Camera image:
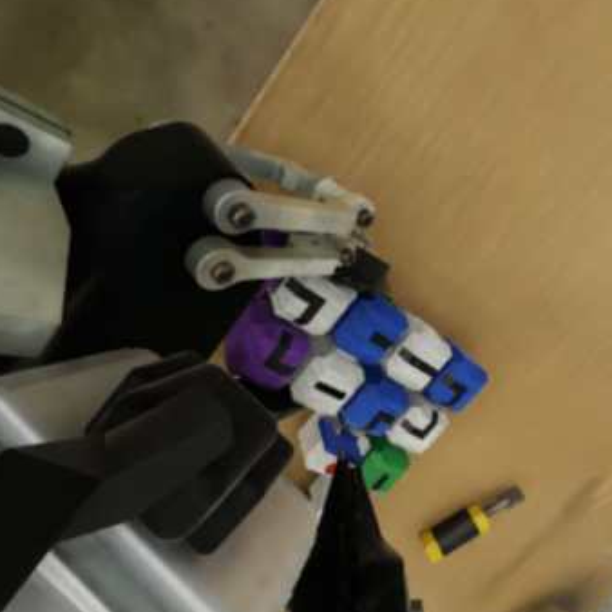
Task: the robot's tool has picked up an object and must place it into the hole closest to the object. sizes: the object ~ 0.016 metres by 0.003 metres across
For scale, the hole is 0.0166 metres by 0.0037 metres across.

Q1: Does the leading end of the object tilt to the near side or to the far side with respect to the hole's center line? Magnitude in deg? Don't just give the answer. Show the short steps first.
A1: If it were straight, the object would be seen about 46° from end-on
It's seen about 32° from end-on
Its back end leans 46 - 32 = 14° to the near side, so its leading end points to the far side
So: Far side, 14°
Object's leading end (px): (334, 424)
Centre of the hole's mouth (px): (330, 391)
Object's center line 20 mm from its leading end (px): (344, 453)
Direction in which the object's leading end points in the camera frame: [-0.25, -0.23, 0.94]
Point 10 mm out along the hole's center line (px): (336, 406)
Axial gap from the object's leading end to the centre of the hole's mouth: 17.0 mm
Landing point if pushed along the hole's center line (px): (324, 398)
